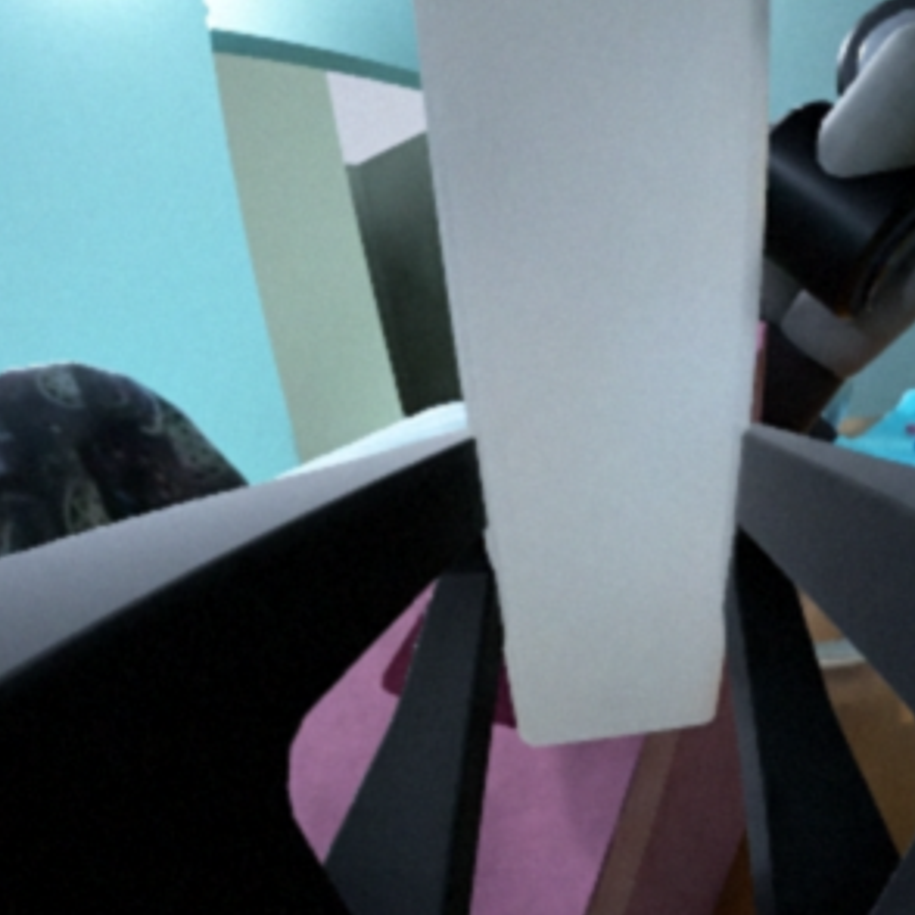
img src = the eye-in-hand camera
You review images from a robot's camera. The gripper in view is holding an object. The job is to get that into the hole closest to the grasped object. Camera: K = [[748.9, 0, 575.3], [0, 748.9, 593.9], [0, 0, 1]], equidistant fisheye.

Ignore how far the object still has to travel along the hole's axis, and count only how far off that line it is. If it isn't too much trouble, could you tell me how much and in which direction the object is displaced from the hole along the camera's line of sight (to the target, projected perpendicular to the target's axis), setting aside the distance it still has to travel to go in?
12 mm toward the camera
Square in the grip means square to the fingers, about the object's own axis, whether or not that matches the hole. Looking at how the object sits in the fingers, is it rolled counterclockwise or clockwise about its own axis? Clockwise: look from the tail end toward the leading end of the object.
Counterclockwise
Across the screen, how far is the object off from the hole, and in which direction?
14 mm to the right
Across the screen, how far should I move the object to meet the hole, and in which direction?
14 mm to the left
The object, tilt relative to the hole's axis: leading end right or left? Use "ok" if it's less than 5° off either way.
ok
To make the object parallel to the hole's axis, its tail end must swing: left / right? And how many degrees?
1° left
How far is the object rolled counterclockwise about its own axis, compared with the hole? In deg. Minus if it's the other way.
27
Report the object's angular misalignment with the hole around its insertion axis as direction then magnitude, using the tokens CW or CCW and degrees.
CCW 27
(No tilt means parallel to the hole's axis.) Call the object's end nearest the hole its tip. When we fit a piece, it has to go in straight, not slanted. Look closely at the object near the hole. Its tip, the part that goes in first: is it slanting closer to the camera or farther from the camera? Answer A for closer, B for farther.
A
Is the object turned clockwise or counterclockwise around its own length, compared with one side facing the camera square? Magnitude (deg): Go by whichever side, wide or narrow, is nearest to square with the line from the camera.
8° counterclockwise
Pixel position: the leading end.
(604, 664)
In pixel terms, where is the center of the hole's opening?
(507, 635)
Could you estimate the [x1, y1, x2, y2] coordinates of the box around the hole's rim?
[371, 552, 633, 742]
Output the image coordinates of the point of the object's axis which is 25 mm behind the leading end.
(598, 529)
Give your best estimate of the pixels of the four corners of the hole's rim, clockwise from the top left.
(458, 552), (633, 582), (571, 742), (371, 692)
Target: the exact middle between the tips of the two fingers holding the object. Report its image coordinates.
(613, 469)
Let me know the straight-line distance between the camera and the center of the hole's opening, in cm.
12.2 cm
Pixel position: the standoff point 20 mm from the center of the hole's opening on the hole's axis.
(488, 541)
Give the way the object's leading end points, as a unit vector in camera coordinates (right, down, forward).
[0.05, 0.74, 0.67]
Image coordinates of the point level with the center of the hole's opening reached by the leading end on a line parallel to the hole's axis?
(605, 679)
